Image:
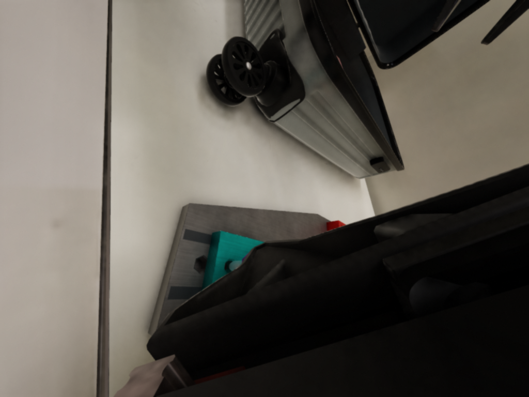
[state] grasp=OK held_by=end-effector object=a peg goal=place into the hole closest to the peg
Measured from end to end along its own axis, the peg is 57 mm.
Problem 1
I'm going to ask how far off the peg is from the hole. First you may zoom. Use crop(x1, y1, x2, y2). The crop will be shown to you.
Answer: crop(180, 220, 280, 320)
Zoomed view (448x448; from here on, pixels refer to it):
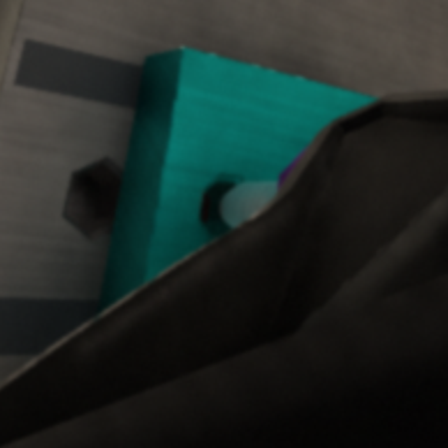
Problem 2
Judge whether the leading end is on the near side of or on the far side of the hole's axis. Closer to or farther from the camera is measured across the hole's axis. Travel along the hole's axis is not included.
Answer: Near side
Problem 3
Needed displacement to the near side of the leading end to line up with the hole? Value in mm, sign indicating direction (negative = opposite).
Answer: -1.8
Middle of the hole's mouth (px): (227, 207)
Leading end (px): (231, 207)
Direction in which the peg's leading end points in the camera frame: [-0.70, 0.24, 0.67]
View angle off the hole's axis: 35.1 degrees
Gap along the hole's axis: 3.9 mm
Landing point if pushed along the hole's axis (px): (218, 206)
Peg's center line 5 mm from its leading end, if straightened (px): (248, 207)
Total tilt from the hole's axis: 0.5 degrees
